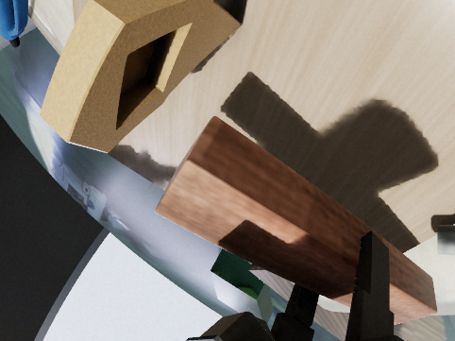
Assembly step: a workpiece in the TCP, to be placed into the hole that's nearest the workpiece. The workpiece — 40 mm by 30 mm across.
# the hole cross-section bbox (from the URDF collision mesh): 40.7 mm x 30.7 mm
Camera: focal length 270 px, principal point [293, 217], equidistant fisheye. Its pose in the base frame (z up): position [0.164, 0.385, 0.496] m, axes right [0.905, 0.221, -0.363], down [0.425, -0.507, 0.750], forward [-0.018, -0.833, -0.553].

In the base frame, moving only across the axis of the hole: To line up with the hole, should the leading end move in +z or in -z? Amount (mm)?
6.0 mm -z

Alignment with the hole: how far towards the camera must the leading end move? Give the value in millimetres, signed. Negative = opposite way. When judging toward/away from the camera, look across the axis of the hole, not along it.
+16.0

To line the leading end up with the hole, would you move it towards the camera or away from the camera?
Towards

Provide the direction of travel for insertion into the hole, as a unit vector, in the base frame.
[-0.90, 0.43, 0.00]

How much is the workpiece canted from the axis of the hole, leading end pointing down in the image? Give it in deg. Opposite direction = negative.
+7

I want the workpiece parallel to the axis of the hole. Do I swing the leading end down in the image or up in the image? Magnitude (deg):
7° up

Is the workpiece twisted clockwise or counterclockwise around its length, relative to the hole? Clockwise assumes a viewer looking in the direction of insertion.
Clockwise

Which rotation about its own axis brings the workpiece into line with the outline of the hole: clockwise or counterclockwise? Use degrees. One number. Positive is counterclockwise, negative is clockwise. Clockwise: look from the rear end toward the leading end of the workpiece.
+12

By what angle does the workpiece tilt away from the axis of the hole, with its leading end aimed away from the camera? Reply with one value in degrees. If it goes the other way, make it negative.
-8

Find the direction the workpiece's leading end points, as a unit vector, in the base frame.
[-0.87, 0.46, 0.18]

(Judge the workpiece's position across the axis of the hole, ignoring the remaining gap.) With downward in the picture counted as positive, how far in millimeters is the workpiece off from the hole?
+18.1 mm

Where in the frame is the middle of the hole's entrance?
[149, 77]

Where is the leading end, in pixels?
[181, 164]

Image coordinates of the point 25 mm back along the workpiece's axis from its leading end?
[229, 193]

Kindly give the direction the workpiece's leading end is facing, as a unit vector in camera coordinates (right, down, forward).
[-0.75, -0.47, -0.47]

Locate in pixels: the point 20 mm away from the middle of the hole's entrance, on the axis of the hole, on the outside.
[187, 108]

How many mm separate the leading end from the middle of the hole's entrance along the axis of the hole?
30.1 mm

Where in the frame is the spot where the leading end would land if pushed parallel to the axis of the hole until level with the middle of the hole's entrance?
[130, 121]

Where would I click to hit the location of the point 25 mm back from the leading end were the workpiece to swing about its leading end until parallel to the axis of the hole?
[226, 200]
